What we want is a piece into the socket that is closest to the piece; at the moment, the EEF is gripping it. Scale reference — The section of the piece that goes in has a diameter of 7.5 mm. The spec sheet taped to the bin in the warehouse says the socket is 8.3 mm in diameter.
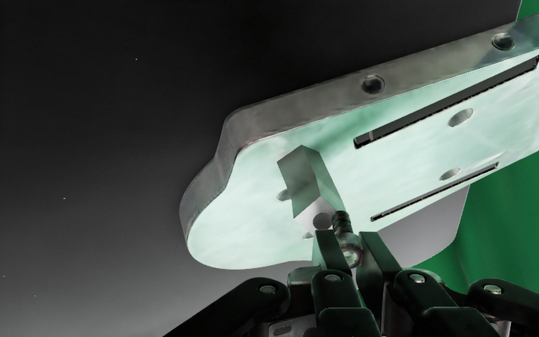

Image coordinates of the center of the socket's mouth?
(322, 221)
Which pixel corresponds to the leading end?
(340, 217)
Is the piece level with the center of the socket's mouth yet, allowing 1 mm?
yes
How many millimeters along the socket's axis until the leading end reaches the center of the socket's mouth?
0.8 mm
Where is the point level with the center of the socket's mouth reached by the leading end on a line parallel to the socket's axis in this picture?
(340, 216)
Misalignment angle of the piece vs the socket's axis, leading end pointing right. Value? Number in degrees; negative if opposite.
+3
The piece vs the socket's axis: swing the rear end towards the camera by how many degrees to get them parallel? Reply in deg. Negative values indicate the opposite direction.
+8
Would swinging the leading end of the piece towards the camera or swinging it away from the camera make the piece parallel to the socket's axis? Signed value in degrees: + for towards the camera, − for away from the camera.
-8
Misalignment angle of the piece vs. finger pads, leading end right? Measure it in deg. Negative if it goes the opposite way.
+2
